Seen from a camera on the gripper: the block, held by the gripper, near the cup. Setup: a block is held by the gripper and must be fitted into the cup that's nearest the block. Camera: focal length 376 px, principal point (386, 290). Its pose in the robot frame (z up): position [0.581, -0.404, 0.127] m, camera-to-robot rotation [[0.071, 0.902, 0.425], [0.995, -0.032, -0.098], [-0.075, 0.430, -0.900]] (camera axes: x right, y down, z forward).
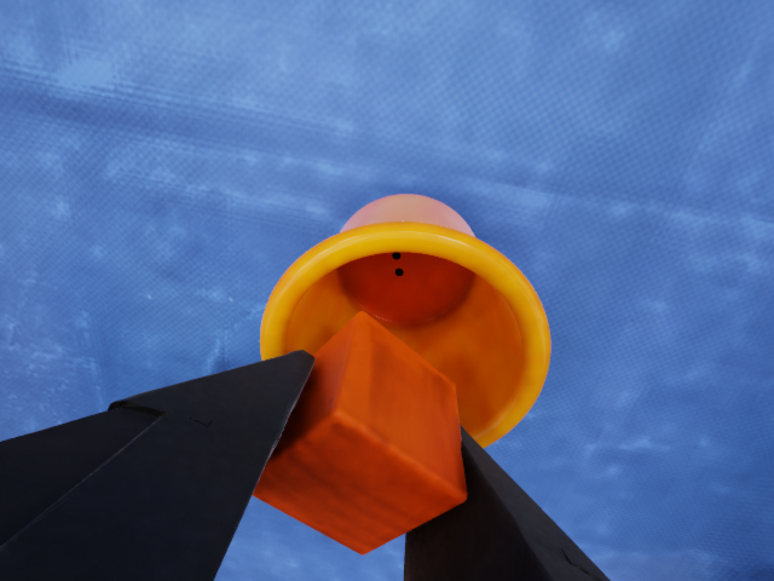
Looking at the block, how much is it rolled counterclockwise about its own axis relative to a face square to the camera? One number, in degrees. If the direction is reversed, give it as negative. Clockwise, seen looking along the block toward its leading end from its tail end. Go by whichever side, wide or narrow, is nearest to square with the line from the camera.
-34
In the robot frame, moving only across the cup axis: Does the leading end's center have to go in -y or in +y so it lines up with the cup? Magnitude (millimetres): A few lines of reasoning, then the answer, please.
Move right ≈ 6.5 mm, along [0.17, 0.99, 0.00]
Move away from the camera ≈ -3.3 mm, along [0.99, -0.17, 0.00]
y: 6.5 × 0.99 + -3.3 × -0.17 = 7.0 mm
Final answer: +y, 7.0 mm
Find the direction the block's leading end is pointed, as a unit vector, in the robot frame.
[-0.06, 0.00, -1.00]
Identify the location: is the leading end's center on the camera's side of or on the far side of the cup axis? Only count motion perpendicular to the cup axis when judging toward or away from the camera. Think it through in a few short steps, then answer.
Leading end at (370, 379), cup at (403, 367)
Gap along the axis ≈ 1.2 mm
Pushed straight in, it lands at (371, 376)
Its miss has a component of 12.7 px away from the camera
Scale that way ≈ 3.87 px/mm
Offset = 12.7 / 3.87 = 3.3 mm
Final answer: far side
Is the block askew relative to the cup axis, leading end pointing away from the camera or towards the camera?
towards
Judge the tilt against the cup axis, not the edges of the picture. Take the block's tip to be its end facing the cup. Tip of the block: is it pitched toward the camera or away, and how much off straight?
Toward, 4°
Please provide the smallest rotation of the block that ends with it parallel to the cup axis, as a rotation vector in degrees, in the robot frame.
[0, -4, 0]
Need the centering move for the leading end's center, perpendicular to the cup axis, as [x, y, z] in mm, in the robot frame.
[-2.2, 6.9, 0.0]
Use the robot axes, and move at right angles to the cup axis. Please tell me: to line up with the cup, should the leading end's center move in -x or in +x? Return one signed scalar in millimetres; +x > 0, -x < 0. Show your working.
Move right ≈ 6.5 mm, along [0.17, 0.99, 0.00]
Move away from the camera ≈ -3.3 mm, along [0.99, -0.17, 0.00]
x: 6.5 × 0.17 + -3.3 × 0.99 = -2.2 mm
Final answer: -2.2
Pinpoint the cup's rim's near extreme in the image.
(419, 252)
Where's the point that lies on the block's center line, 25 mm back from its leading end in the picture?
(351, 495)
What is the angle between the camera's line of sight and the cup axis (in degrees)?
37 degrees
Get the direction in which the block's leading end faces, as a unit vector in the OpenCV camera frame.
[0.07, -0.49, 0.87]
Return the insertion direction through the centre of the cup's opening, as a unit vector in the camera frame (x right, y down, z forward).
[0.08, -0.43, 0.90]
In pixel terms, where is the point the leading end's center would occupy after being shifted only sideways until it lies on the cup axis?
(403, 371)
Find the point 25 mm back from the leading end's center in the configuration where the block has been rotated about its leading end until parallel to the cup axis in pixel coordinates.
(351, 488)
